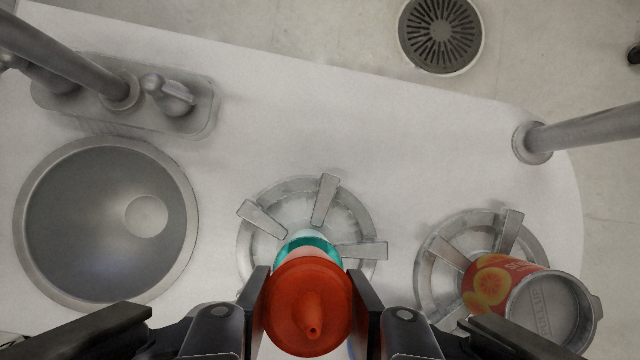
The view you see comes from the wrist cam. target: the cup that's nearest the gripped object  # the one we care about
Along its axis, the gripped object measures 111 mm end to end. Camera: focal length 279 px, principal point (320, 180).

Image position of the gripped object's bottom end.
(307, 272)
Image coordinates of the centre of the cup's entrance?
(308, 271)
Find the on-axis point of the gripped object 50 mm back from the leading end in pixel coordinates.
(307, 287)
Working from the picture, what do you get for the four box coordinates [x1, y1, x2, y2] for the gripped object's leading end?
[280, 245, 333, 300]
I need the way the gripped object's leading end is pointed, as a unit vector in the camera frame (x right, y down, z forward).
[-0.05, 0.18, 0.98]
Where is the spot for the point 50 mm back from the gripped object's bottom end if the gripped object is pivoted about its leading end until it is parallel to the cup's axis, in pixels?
(307, 303)
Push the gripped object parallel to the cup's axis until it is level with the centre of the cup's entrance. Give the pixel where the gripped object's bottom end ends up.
(307, 270)
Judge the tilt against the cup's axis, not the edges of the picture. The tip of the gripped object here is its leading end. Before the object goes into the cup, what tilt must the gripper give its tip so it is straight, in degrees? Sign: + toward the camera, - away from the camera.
+9°
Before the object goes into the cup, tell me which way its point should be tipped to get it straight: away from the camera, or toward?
Toward
